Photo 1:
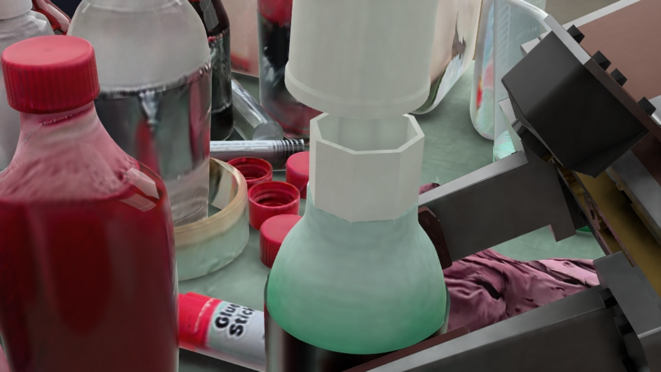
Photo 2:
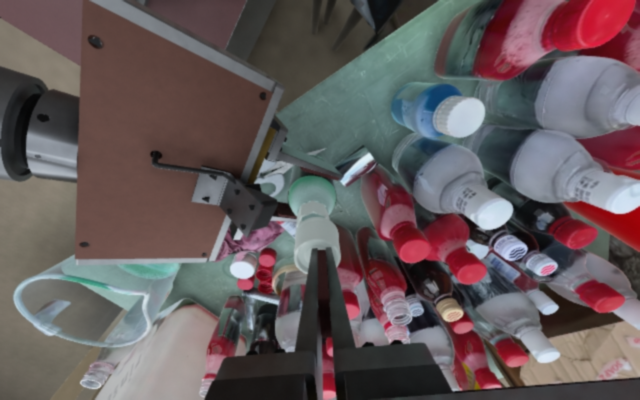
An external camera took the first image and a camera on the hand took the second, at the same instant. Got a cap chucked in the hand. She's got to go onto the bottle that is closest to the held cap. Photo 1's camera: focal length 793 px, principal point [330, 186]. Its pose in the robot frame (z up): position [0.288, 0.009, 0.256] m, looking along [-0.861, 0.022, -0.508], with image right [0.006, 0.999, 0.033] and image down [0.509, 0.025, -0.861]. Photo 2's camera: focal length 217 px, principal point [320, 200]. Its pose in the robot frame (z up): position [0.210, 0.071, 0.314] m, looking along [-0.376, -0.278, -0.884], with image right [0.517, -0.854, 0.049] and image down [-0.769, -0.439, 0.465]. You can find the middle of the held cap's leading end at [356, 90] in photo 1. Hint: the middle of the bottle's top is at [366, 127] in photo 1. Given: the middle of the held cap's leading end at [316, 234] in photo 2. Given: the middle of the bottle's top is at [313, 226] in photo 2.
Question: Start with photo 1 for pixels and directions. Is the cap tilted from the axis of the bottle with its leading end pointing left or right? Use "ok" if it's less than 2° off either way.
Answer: left
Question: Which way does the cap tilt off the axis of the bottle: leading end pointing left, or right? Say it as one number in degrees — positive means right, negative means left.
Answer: -3
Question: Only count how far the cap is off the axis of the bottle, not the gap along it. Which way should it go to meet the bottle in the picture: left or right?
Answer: Right
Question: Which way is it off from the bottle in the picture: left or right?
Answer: Left
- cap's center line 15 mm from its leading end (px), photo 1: [363, 23]
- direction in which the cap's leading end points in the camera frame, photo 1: [-0.08, 0.85, 0.53]
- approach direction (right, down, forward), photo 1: [-0.03, 0.86, 0.51]
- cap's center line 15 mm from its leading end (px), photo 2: [317, 247]
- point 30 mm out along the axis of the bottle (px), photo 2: [314, 252]
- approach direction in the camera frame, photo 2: [-0.05, -0.47, 0.88]
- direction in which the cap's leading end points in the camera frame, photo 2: [-0.03, -0.43, 0.90]
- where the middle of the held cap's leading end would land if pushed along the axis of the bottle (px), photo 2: [316, 227]
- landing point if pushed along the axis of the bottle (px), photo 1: [354, 127]
